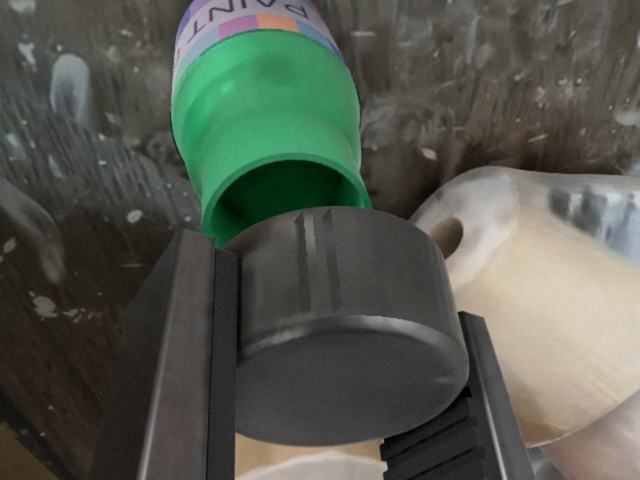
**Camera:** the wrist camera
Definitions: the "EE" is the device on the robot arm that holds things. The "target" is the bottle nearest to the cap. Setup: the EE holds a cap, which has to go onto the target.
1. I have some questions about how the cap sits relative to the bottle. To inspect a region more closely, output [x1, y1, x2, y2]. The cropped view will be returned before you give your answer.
[130, 80, 480, 430]
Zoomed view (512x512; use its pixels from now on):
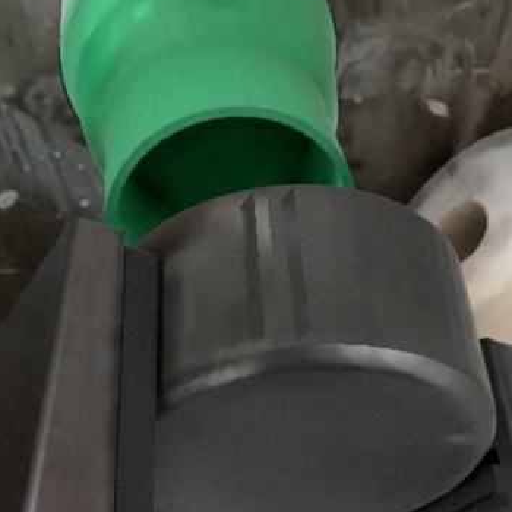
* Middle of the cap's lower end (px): (285, 304)
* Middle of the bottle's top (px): (232, 216)
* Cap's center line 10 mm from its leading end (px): (294, 390)
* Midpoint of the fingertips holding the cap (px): (269, 352)
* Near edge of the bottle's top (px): (206, 108)
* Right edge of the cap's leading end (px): (461, 280)
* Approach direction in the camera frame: [-0.16, -0.60, 0.78]
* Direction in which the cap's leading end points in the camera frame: [-0.08, -0.76, 0.65]
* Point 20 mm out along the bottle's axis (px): (257, 340)
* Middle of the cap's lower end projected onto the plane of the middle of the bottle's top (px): (265, 222)
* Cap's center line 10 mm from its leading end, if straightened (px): (303, 376)
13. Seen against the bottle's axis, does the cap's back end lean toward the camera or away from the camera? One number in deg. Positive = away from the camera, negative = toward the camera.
11
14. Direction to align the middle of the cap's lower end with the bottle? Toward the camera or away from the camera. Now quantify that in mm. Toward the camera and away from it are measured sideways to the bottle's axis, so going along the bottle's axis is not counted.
Toward, 1.8 mm
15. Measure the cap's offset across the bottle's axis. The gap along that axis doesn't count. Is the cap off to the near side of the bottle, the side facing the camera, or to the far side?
far
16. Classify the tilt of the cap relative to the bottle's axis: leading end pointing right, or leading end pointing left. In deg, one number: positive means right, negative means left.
6
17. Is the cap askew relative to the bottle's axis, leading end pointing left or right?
Right
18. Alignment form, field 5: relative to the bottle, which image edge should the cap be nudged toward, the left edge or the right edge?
Left edge
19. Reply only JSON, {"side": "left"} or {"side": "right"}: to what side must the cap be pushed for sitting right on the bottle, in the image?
{"side": "left"}
